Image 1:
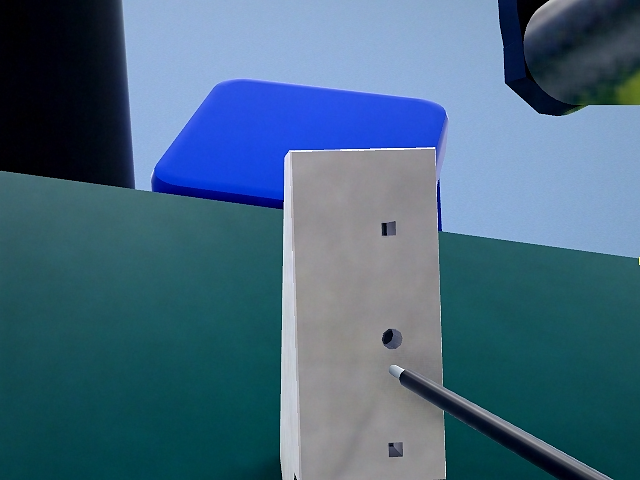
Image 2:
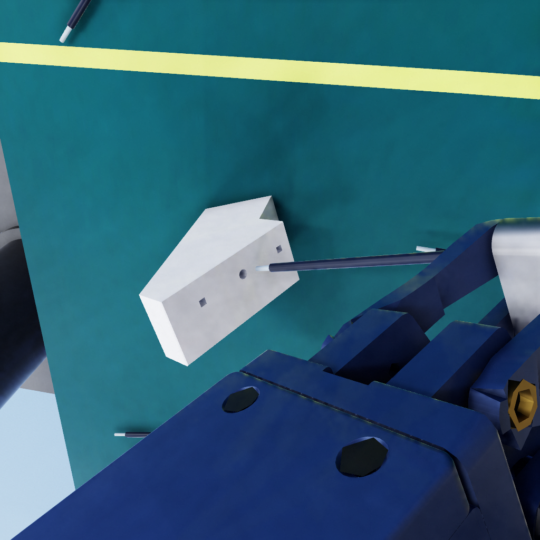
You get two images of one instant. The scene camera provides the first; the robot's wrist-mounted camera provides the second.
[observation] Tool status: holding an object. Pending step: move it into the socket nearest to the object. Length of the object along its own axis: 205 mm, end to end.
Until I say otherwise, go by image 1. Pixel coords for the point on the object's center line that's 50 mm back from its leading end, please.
(480, 420)
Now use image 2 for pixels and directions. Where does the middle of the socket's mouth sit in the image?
(243, 274)
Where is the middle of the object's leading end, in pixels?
(257, 268)
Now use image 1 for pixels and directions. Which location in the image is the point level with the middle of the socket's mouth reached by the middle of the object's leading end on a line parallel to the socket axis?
(391, 368)
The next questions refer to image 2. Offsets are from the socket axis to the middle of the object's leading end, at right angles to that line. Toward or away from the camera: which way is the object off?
Away from the camera
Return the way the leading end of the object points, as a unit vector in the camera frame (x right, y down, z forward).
[-0.70, 0.04, 0.72]
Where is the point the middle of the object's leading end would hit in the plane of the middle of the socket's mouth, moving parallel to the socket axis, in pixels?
(253, 267)
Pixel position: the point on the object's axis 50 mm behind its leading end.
(340, 263)
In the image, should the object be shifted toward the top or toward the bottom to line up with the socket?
Toward the bottom
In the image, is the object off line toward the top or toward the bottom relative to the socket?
Toward the top
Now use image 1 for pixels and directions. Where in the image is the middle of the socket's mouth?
(392, 338)
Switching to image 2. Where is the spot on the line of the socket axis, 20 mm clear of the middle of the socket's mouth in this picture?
(272, 280)
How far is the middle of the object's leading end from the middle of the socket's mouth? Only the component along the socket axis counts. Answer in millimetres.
2.6 mm
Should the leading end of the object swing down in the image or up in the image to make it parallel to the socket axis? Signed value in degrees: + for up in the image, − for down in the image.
10
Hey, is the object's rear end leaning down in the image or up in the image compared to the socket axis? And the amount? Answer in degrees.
Up, 10°
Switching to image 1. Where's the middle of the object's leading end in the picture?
(393, 369)
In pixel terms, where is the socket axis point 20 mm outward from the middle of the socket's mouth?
(407, 346)
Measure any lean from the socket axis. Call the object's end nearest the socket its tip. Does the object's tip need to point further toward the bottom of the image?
Yes
